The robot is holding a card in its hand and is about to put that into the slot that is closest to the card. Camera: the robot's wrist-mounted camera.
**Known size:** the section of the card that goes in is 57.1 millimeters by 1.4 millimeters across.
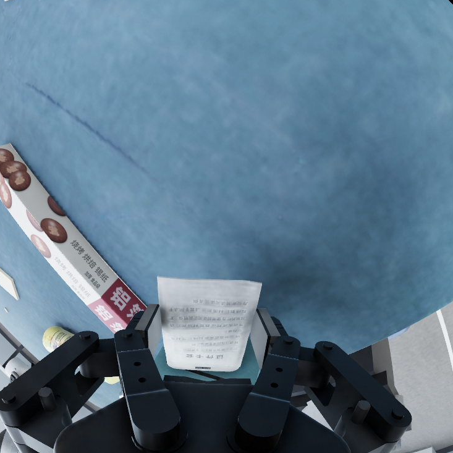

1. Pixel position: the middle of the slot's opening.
(202, 373)

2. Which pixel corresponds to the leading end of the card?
(203, 370)

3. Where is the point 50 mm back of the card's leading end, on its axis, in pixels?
(205, 333)

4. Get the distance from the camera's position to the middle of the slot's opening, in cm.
21.2 cm

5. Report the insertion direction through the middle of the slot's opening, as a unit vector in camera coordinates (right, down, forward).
[0.01, 0.80, 0.60]

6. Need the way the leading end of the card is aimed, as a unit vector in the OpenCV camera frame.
[0.01, 0.79, 0.61]

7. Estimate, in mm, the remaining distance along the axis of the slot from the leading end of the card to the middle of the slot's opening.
2.9 mm

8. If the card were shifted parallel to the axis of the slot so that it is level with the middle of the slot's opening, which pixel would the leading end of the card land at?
(203, 371)

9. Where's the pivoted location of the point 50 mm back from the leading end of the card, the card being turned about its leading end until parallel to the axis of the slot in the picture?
(205, 332)

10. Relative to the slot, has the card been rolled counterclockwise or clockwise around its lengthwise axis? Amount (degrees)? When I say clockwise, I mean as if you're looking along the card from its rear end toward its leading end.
Counterclockwise, 17.7 degrees

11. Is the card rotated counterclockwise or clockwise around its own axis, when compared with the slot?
Counterclockwise

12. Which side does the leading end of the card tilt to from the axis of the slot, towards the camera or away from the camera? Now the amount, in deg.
Away, 0.9 degrees

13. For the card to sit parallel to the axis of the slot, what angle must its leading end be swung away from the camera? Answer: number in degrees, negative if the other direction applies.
-0.9

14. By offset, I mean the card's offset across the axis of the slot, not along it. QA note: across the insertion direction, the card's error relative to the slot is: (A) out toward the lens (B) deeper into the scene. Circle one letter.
B

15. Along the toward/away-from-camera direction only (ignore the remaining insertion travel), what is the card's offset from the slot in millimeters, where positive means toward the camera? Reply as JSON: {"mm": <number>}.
{"mm": -1.9}
